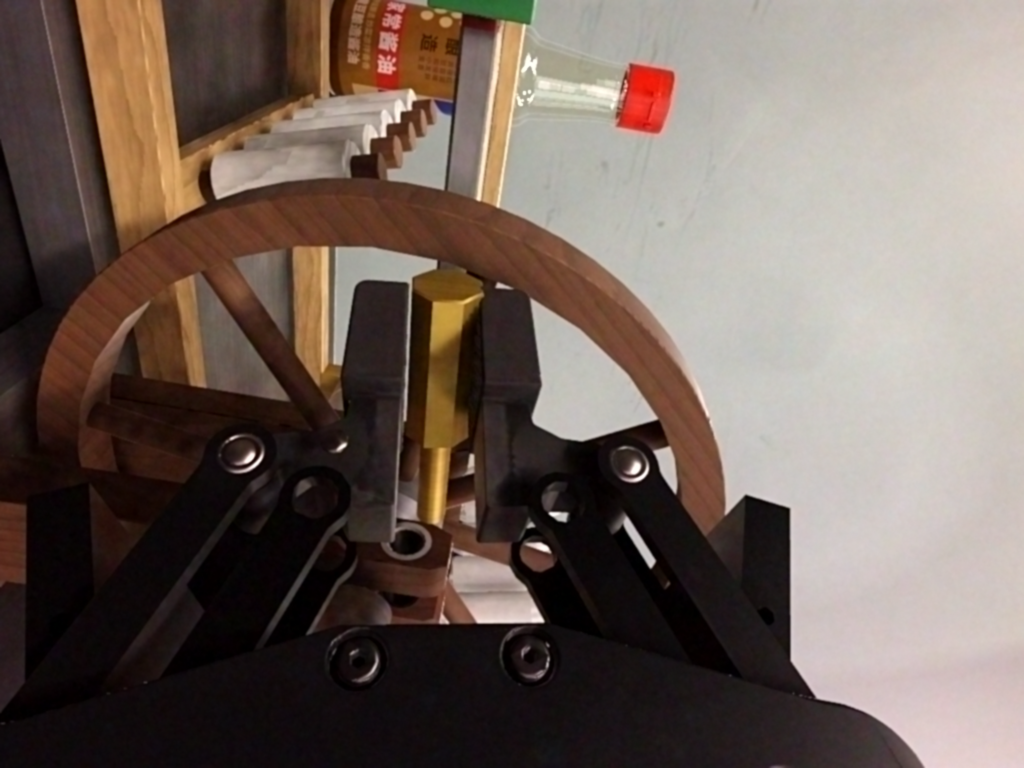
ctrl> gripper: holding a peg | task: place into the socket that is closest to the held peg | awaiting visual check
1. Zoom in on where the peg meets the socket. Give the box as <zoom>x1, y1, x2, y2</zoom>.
<zoom>290, 390, 550, 650</zoom>
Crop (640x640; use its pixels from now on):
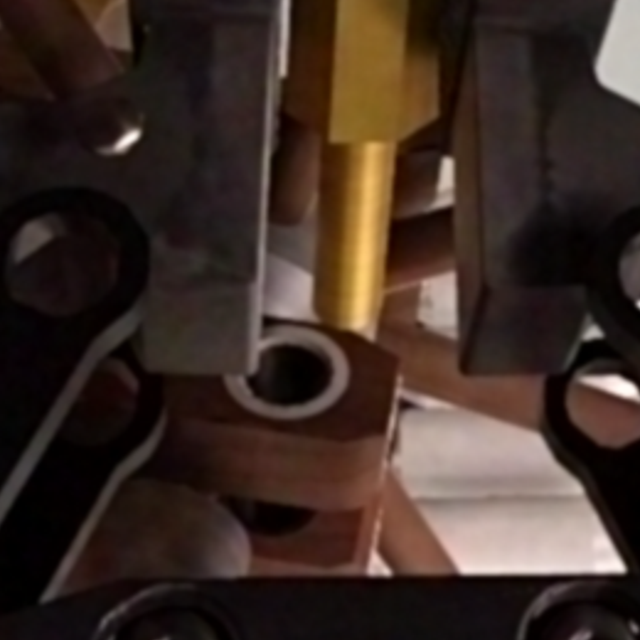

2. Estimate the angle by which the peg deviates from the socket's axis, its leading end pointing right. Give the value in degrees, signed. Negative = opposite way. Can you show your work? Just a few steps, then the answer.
Leading end at (345, 312)
20 mm back along its center line: (361, 97)
If it were straight, that would be at (362, 93)
The difference has a component of 1.1 px left
At about 15.24 px/mm, that's 1.1 / 15.24 = 0.1 mm
Its back end leans asin(0.1 / 20) = 0° that way
Final answer: 0

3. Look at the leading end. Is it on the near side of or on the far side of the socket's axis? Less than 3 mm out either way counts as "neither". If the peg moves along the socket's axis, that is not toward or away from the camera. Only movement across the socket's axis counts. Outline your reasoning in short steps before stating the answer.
Leading end at (345, 312), socket at (286, 371)
Gap along the axis ≈ 4.4 mm
Pushed straight in, it lands at (341, 355)
Its miss has a component of 18.0 px to the far side
Scale that way ≈ 10.12 px/mm
Offset = 18.0 / 10.12 = 1.8 mm
Final answer: neither
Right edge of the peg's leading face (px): (379, 314)
